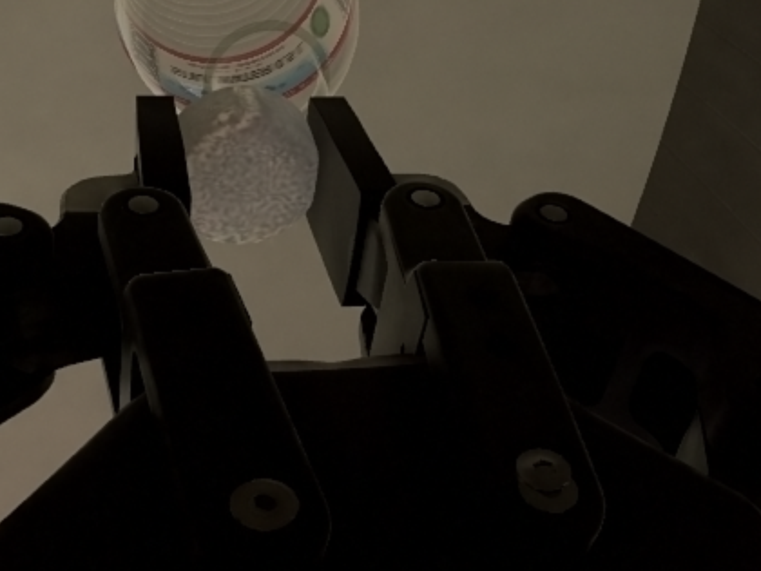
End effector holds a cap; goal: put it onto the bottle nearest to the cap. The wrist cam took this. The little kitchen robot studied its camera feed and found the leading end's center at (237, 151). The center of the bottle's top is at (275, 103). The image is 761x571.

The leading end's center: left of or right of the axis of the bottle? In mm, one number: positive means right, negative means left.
-10
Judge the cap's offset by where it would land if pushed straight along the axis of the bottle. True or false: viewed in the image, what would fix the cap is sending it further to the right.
True
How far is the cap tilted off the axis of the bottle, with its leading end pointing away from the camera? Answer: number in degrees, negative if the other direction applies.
-0.6
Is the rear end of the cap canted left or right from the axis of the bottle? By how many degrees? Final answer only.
0.0°
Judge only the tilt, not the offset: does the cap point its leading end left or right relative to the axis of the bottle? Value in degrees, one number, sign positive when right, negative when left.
0.0
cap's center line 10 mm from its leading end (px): (244, 180)
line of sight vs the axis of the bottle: 29.3°
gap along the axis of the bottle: 17 mm
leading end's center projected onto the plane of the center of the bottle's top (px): (226, 110)
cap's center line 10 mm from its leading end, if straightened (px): (244, 180)
